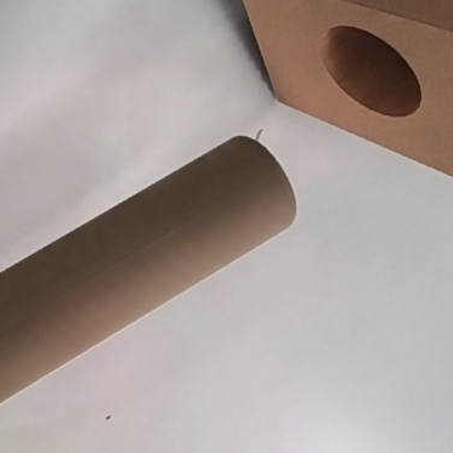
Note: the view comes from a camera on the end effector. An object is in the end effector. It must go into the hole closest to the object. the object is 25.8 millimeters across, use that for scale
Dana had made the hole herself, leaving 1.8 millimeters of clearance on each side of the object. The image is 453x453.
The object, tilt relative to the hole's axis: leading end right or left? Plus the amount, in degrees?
right, 15.1°

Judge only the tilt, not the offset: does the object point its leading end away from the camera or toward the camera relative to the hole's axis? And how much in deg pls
away, 2.3°

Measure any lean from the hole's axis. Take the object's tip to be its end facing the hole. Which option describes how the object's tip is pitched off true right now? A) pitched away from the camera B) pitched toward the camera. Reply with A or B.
A

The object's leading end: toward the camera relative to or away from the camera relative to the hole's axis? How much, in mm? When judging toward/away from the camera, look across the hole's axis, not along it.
away, 2 mm

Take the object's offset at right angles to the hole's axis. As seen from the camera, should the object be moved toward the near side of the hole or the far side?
near

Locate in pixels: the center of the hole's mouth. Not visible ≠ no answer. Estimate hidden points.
(368, 72)

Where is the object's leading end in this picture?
(268, 178)

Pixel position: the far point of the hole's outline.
(347, 94)

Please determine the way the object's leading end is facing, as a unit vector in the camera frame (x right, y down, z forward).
[0.86, -0.50, 0.14]

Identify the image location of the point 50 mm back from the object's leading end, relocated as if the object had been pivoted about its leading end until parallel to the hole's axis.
(127, 327)

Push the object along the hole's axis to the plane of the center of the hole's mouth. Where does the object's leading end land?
(365, 75)

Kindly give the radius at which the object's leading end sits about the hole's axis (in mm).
2 mm
